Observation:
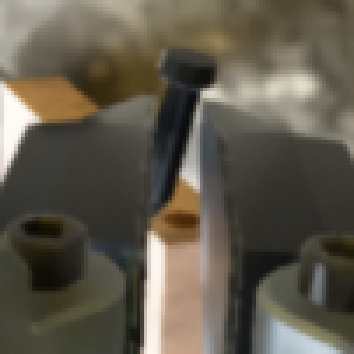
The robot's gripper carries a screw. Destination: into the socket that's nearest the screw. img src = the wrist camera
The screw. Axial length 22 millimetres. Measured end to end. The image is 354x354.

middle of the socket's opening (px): (181, 219)
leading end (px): (150, 215)
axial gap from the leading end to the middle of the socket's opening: 4.9 mm
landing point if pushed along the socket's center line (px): (148, 250)
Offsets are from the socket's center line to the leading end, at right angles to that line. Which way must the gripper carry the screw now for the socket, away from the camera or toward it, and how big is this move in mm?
Away from the camera, 9.7 mm.
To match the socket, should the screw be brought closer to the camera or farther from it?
Farther
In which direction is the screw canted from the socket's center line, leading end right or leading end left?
left
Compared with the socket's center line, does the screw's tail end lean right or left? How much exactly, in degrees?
right, 11°
